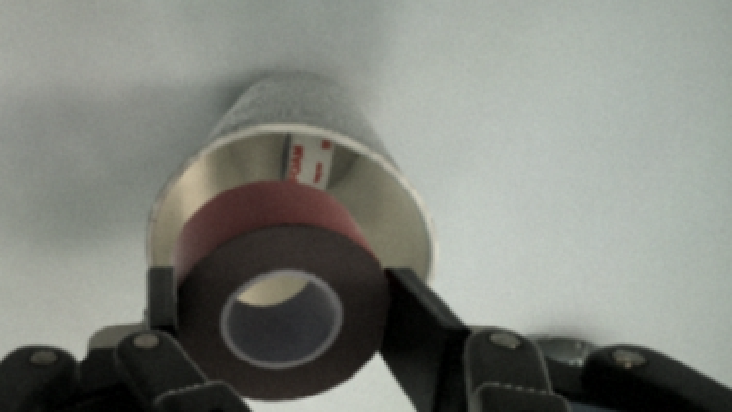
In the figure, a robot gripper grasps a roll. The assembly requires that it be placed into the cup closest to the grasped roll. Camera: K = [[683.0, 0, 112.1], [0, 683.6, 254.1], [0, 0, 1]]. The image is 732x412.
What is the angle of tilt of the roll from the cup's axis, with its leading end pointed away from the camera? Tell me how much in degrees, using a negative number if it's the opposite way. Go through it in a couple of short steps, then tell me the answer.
If it were straight, the roll would be seen about 28° from end-on
It's seen about 32° from end-on
Its tail end leans 32 - 28 = 4° away from the camera, so its leading end points towards the camera
So: -4

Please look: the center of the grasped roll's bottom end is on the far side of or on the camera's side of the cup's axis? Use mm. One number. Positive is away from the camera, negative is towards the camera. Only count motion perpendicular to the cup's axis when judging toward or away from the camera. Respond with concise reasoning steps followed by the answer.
Leading end at (266, 268), cup at (283, 259)
Gap along the axis ≈ 26.0 mm
Pushed straight in, it lands at (271, 229)
Its miss has a component of 29.5 px towards the camera
Scale that way ≈ 2.9 px/mm
Offset = 29.5 / 2.9 = 10.2 mm
So: -10.2

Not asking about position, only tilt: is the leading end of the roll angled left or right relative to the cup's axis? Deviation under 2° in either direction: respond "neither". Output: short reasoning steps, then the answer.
Leading end at (266, 268)
20 mm back along its center line: (278, 309)
If it were straight, that would be at (261, 304)
The difference has a component of 17.2 px right
At about 4.1 px/mm, that's 17.2 / 4.1 = 4.2 mm
Its tail end leans asin(4.2 / 20) = 12° that way, so its leading end points left
So: left

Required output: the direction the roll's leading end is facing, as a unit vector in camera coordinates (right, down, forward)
[0.05, -0.50, 0.86]
